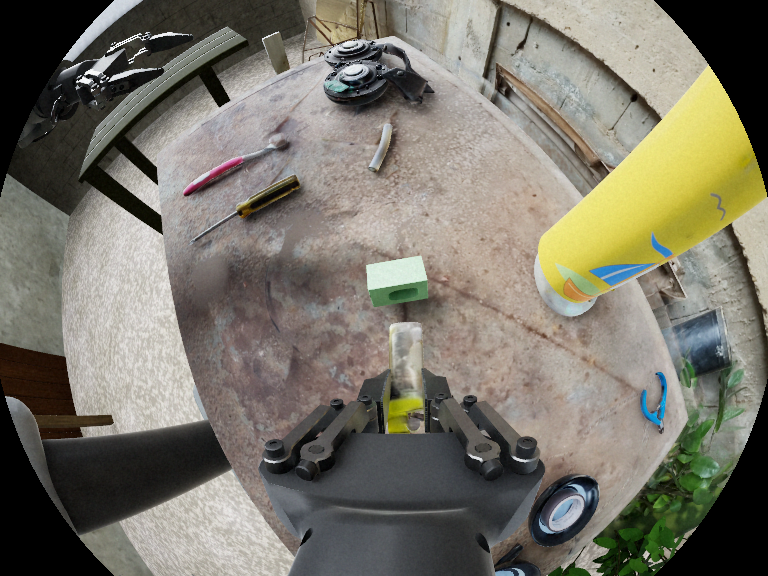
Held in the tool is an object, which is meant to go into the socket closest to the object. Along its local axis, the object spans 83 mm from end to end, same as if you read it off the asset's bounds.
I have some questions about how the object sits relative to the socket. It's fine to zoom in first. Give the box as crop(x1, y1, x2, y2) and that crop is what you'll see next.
crop(260, 230, 490, 460)
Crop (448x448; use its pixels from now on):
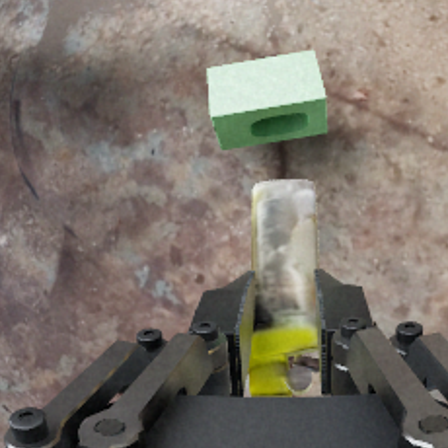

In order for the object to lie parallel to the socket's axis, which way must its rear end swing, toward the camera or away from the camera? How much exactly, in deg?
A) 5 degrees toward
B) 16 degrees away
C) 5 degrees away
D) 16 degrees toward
C

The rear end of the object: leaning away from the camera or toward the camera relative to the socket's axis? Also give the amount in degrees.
Toward, 5 degrees

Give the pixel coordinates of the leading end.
(283, 186)

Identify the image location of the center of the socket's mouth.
(279, 125)

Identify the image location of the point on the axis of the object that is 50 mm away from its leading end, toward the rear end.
(286, 304)

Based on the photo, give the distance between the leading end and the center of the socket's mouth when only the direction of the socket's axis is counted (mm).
30.5 mm

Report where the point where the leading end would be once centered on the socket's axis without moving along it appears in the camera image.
(289, 185)

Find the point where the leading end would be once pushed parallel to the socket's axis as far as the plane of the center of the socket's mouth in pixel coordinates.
(274, 126)
